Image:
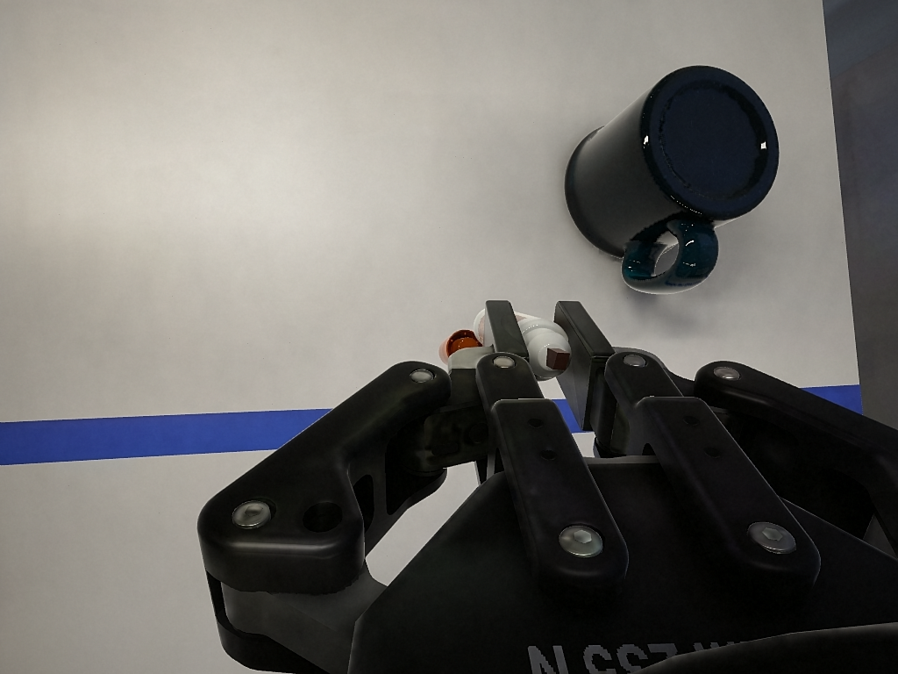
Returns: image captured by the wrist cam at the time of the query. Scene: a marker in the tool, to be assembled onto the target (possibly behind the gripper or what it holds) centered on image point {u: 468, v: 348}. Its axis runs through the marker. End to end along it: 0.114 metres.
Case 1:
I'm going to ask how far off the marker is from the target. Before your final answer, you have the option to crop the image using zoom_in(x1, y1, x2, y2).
zoom_in(430, 280, 530, 380)
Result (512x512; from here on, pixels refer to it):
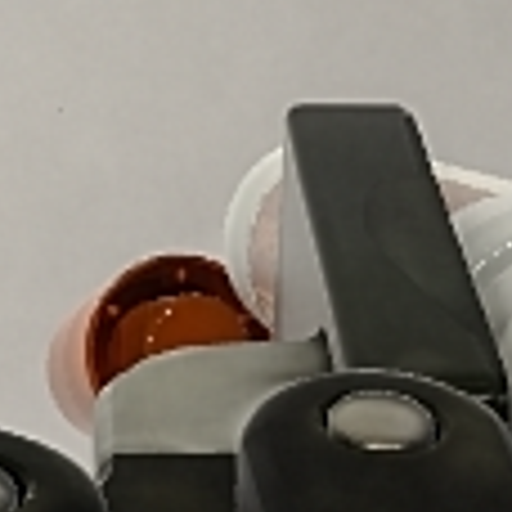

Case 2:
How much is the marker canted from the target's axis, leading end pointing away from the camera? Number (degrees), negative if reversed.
12

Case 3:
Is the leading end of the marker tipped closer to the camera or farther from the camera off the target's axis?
Farther

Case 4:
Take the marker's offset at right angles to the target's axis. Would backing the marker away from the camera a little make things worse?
Yes

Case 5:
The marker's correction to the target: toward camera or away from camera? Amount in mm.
Toward camera, 7.9 mm.

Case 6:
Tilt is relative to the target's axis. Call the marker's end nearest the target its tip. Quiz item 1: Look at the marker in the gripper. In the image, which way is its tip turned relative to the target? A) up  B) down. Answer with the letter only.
A

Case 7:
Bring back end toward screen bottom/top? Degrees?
Toward screen top, 7°
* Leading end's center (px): (326, 240)
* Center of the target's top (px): (198, 348)
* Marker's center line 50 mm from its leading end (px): (433, 294)
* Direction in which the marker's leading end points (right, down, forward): [-0.06, -0.09, 0.99]
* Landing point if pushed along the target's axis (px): (261, 262)
